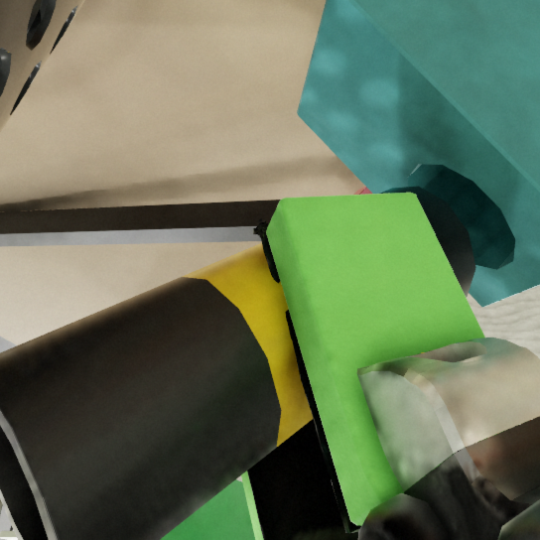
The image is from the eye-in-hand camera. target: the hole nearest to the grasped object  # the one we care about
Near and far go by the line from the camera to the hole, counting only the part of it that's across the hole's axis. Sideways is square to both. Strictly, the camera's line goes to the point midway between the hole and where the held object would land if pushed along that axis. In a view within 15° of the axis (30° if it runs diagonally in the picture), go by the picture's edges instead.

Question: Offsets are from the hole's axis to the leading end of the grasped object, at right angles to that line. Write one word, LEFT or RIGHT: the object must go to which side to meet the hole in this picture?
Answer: RIGHT
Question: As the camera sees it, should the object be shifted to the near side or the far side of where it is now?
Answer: the near side
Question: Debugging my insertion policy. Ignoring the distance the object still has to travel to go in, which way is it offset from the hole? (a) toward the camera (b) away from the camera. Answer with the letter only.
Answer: b
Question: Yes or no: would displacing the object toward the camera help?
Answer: Yes
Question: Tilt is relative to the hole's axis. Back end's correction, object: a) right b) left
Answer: a
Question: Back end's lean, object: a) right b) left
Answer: b
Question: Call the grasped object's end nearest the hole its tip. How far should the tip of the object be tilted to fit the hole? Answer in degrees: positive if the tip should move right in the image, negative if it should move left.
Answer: -10°
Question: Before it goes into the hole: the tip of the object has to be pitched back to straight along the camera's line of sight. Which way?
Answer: Toward the lens
